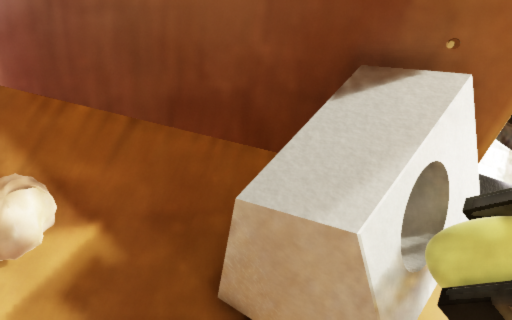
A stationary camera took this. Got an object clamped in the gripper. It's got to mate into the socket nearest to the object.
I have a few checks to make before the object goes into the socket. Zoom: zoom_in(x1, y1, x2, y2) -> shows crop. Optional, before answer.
zoom_in(232, 40, 512, 320)
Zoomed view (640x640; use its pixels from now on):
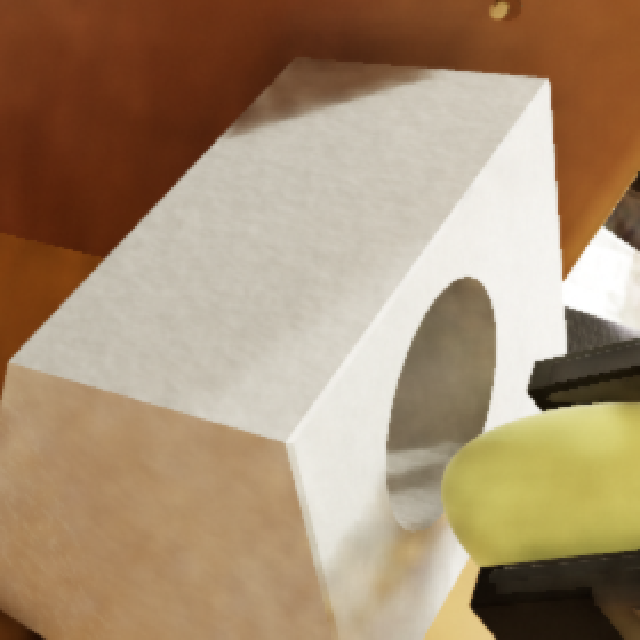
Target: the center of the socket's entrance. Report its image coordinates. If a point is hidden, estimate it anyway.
[444, 404]
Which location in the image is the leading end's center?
[445, 478]
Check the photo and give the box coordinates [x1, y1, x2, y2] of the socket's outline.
[385, 276, 497, 531]
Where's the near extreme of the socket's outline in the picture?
[395, 388]
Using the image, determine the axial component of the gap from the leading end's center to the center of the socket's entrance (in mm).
0.2
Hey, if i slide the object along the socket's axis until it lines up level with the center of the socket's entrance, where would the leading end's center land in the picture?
[444, 478]
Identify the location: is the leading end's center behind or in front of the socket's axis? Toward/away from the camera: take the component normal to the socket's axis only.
behind
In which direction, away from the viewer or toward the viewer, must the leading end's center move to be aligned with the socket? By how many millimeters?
7.1 mm toward
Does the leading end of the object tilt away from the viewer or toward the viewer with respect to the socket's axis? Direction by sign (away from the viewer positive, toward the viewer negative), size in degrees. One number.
0
